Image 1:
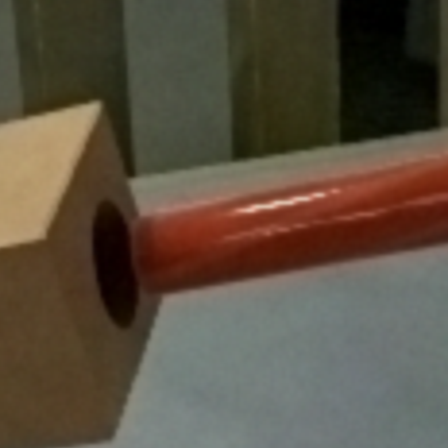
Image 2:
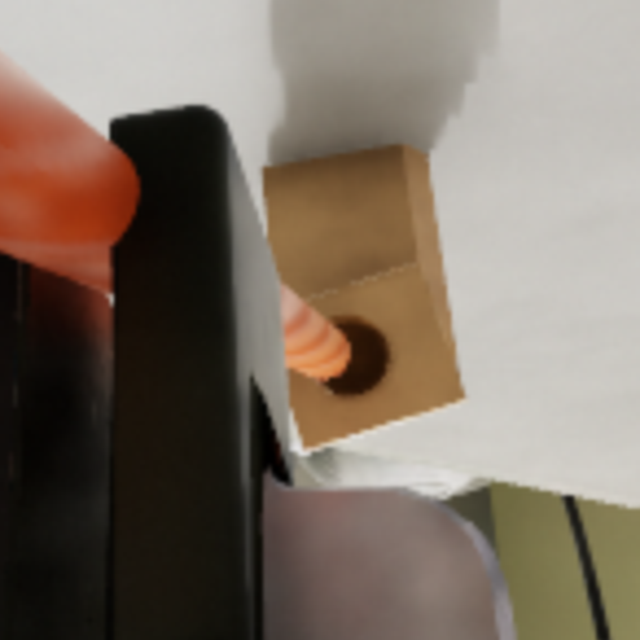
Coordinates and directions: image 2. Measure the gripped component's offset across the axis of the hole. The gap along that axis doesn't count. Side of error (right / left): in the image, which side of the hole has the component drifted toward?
Left
